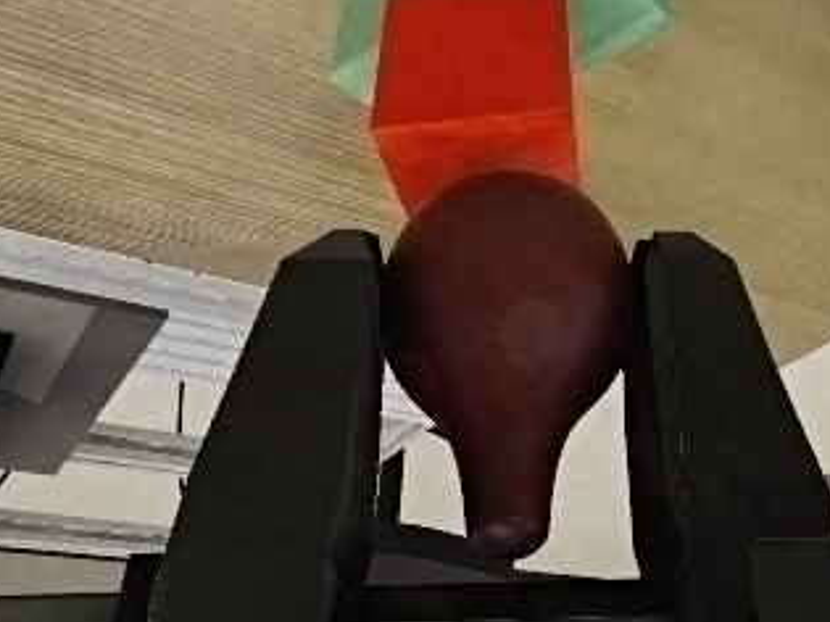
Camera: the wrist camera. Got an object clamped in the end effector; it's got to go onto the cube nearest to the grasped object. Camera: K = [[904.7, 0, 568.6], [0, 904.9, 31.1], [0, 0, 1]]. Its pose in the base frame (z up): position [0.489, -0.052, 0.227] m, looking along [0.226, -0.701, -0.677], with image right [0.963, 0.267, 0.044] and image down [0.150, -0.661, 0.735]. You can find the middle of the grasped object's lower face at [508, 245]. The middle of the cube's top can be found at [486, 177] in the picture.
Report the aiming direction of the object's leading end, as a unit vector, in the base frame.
[0.05, -0.20, -0.98]
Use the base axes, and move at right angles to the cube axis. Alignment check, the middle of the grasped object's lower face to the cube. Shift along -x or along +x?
-x
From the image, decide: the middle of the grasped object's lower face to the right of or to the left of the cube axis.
right
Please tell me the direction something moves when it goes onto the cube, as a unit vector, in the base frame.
[0.00, 0.00, -1.00]
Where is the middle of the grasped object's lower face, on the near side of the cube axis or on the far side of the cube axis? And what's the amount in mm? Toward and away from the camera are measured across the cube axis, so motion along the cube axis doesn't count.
6.8 mm to the near side
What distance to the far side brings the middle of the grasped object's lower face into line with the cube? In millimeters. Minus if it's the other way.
6.8
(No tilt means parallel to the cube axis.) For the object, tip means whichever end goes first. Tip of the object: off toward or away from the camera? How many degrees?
Away, 12°
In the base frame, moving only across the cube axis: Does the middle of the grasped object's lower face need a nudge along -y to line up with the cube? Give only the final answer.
yes
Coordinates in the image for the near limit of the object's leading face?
[510, 167]
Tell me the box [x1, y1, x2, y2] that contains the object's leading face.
[399, 167, 614, 313]
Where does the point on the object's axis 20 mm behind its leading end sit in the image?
[508, 376]
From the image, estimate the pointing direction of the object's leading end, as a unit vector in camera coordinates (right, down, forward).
[-0.05, -0.58, 0.81]
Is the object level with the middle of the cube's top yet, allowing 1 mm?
no
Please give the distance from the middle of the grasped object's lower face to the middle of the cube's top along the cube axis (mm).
15.4
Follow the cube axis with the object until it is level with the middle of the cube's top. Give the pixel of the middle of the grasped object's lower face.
[508, 151]
